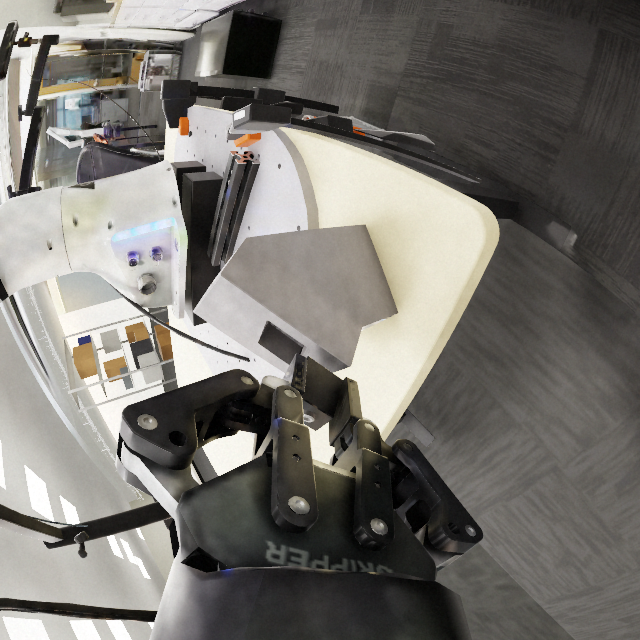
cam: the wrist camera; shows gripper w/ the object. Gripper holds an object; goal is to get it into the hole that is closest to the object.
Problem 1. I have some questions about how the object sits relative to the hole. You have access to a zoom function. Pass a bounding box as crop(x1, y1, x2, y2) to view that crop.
crop(210, 230, 450, 470)
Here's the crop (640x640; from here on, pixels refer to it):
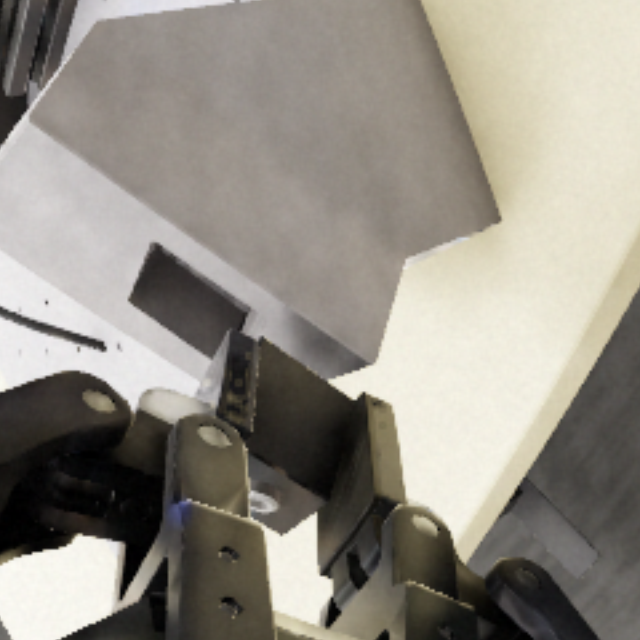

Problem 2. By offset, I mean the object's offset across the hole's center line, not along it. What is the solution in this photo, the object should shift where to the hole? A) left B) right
A

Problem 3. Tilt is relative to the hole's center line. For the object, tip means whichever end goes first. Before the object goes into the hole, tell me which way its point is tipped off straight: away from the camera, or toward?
Away

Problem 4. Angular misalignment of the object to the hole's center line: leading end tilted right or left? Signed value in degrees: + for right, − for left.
-1

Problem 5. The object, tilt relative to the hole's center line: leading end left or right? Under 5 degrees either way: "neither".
neither

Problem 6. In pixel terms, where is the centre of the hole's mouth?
[192, 310]

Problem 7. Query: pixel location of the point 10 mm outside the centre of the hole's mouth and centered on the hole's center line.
[175, 347]

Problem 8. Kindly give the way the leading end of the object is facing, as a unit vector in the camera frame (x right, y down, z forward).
[0.24, -0.70, 0.67]

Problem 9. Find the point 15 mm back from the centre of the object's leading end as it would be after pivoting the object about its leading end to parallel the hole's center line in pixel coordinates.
[266, 454]

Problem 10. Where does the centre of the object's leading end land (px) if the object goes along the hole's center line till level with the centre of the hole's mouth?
[301, 354]
